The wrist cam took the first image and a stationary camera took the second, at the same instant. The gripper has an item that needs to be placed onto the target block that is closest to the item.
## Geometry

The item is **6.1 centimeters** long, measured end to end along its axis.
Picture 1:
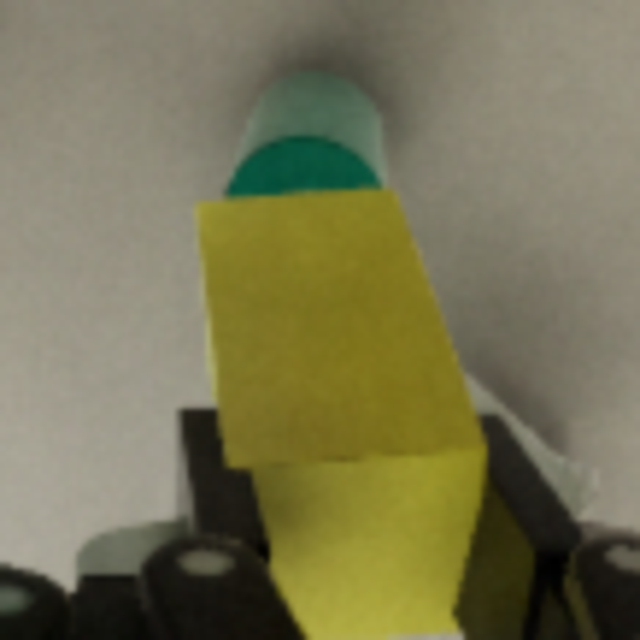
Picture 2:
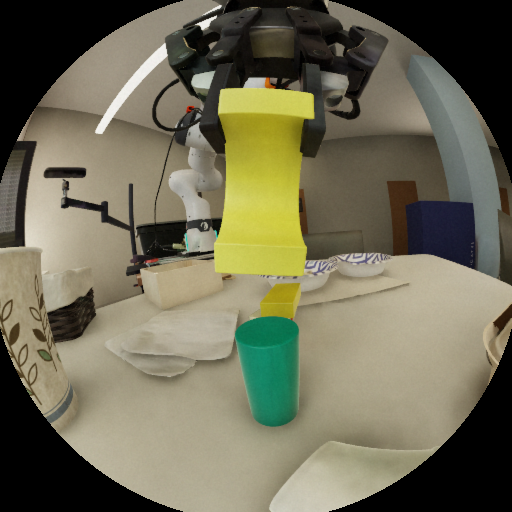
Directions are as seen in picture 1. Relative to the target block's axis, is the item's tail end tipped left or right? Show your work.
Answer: Leading end at x=298, y=278
50 mm back along its center line: x=345, y=495
If it were straight, that would be at x=281, y=420
The difference has a component of 74.8 px right
At about 8.36 px/mm, that's 74.8 / 8.36 = 8.9 mm
Its tail end leans asin(8.9 / 50) = 10° that way, so its leading end points left
So: Right
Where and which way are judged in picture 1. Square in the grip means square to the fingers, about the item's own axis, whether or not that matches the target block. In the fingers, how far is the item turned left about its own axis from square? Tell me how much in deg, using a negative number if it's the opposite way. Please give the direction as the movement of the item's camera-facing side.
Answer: 7
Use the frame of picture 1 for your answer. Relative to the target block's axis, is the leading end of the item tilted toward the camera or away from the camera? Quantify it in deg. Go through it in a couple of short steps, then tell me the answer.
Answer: Leading end at x=298, y=278
50 mm back along its center line: x=345, y=495
If it were straight, that would be at x=281, y=420
The difference has a component of 72.6 px away from the camera
At about 7.55 px/mm, that's 72.6 / 7.55 = 9.6 mm
Its tail end leans asin(9.6 / 50) = 11° that way, so its leading end points toward the camera
So: Toward, 11°
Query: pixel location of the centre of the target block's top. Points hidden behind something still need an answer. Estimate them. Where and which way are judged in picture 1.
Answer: x=305, y=217
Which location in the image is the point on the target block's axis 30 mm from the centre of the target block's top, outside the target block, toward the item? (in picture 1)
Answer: x=298, y=275
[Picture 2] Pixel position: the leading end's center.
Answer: x=259, y=260
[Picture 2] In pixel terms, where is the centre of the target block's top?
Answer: x=266, y=329
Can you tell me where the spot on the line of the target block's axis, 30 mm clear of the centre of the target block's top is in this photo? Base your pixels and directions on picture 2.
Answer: x=259, y=261
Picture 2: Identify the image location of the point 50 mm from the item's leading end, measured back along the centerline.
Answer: x=264, y=131
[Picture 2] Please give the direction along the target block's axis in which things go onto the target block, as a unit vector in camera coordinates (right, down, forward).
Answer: [0.11, 0.99, 0.10]
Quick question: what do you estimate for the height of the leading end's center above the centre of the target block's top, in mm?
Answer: 30.7 mm
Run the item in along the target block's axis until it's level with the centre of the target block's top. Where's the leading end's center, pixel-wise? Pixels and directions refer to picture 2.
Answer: x=266, y=329
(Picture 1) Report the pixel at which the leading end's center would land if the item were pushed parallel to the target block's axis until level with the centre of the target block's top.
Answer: x=305, y=218
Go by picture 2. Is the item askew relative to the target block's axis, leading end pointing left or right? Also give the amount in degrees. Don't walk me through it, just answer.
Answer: Left, 8°
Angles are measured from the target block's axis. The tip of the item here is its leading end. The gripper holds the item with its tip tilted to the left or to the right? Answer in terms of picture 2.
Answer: The tip is tilted to the left.
